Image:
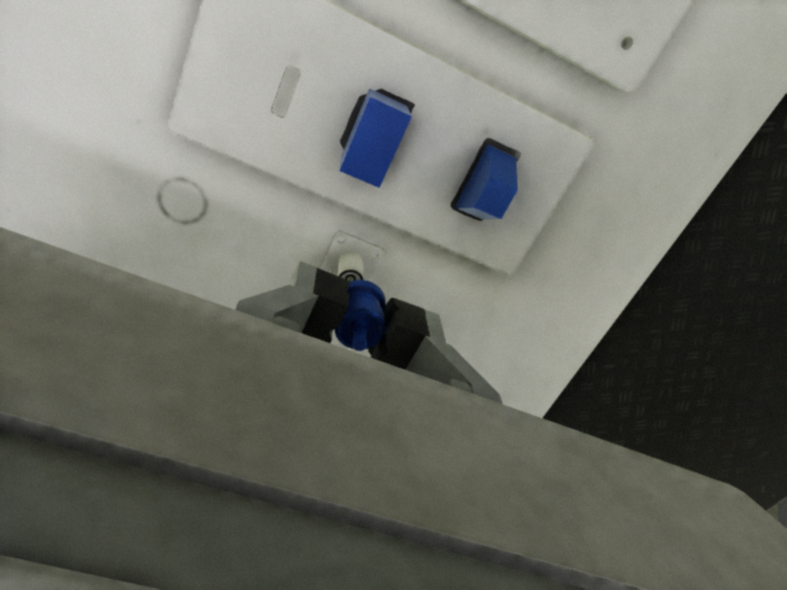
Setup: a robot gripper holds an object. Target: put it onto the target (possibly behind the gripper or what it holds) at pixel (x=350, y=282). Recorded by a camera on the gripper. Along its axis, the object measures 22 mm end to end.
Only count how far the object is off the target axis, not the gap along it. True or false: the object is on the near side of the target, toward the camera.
True
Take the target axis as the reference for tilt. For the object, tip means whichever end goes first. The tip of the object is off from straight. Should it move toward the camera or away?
away
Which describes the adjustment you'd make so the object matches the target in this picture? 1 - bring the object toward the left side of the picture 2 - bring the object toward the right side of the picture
1
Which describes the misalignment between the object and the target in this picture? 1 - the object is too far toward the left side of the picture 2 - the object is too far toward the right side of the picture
2
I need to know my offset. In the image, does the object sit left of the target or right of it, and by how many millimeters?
Right of it, 3.0 mm
